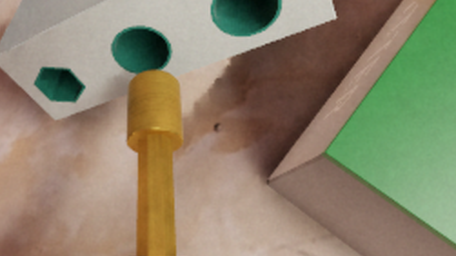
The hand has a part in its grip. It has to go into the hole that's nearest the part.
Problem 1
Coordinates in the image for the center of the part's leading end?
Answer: (153, 83)
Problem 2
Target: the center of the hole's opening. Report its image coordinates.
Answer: (141, 51)
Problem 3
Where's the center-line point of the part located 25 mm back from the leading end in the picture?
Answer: (154, 152)
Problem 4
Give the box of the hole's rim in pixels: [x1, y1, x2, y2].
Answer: [114, 28, 168, 72]
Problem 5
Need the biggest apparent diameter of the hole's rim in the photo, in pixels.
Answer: 55
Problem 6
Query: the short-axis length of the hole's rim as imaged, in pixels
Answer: 43
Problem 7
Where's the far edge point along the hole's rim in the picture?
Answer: (138, 72)
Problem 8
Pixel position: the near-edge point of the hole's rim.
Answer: (144, 28)
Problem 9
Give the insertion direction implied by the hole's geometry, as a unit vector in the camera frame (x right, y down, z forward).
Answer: [0.11, -0.74, 0.66]
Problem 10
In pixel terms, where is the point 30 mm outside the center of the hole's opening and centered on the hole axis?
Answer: (131, 114)
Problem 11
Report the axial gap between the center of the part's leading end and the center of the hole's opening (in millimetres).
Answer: 14.3
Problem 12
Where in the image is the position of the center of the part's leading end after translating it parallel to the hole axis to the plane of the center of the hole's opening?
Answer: (157, 55)
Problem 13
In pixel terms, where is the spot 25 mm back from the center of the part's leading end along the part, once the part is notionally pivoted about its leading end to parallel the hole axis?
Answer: (146, 143)
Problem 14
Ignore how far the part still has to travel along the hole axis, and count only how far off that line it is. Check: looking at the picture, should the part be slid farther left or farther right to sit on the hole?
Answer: Farther left
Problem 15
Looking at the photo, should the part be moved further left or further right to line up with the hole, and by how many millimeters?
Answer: Further left, 5.6 mm
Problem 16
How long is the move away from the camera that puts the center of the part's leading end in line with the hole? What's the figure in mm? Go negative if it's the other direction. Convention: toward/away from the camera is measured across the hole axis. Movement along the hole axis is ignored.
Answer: -0.8
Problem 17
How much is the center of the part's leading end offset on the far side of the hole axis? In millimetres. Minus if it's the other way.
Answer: 0.8
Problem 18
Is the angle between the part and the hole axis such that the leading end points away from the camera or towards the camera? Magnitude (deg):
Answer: 10.1 degrees towards
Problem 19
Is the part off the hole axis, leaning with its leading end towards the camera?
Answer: Yes
